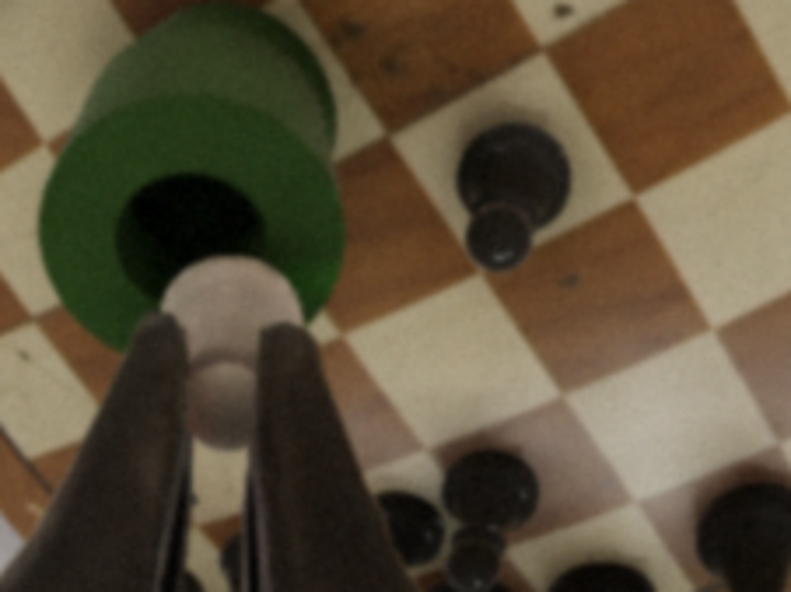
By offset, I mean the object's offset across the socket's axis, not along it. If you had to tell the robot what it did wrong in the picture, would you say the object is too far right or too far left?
I'd say it's too far right.
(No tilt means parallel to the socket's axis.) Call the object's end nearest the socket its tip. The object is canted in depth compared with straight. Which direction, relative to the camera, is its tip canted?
Away from the camera
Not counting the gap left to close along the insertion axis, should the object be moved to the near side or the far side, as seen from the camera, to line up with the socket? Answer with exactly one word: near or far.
near
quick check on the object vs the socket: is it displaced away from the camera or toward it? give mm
away from the camera, 8.5 mm
